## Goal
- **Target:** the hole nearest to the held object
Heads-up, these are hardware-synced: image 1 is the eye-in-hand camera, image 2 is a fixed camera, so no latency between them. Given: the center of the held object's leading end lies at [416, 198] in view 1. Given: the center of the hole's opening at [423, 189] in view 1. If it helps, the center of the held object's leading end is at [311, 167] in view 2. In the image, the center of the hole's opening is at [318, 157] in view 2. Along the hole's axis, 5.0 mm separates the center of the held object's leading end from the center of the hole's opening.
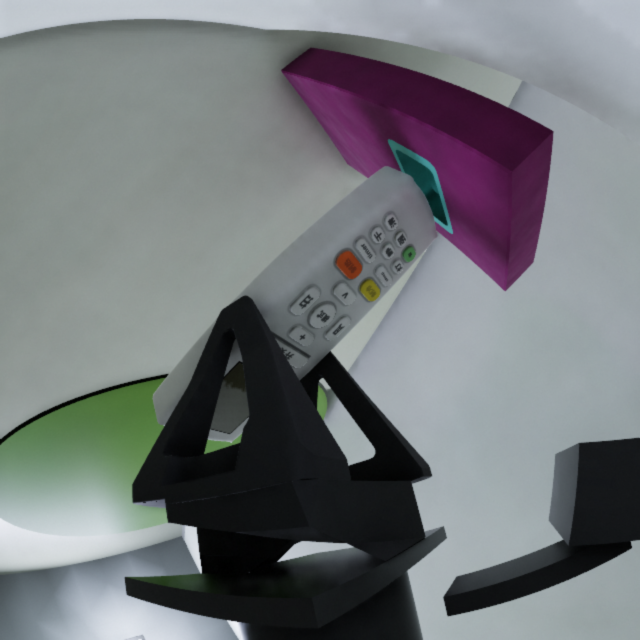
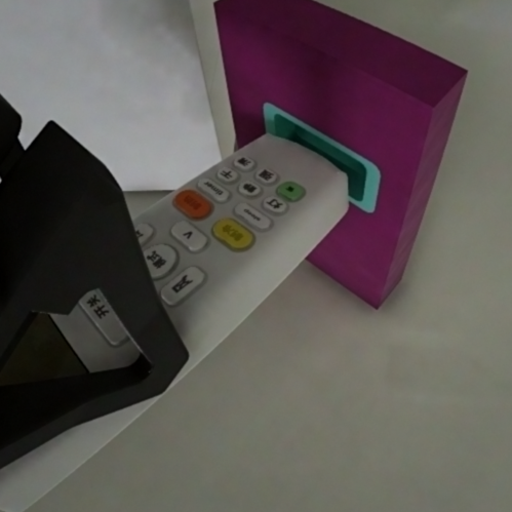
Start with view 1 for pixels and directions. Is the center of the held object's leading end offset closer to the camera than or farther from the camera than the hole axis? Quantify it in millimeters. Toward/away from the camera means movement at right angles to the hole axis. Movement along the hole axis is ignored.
1 mm farther
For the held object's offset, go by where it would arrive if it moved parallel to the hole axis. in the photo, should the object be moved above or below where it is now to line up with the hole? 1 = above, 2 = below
1
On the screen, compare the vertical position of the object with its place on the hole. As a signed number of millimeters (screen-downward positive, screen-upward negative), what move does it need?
-1 mm
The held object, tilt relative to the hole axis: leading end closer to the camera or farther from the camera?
Farther
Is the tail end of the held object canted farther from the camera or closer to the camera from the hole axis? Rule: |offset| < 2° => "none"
Closer
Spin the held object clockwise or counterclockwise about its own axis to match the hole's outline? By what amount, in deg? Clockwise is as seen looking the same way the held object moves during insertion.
9° clockwise
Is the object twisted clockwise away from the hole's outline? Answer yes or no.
No
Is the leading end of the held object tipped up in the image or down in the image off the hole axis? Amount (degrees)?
1° up
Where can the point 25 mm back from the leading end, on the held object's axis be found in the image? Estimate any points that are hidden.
[378, 235]
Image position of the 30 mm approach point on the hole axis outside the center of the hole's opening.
[375, 233]
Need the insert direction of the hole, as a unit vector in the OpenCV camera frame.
[0.72, -0.67, -0.18]
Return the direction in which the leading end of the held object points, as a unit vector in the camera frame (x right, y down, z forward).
[0.71, -0.70, -0.10]
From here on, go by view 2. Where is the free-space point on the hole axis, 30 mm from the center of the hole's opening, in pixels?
[262, 210]
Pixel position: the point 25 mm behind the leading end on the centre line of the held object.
[261, 206]
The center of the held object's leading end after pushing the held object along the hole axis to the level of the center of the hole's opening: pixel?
[320, 158]
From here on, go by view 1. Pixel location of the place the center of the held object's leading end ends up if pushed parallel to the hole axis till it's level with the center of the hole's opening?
[424, 191]
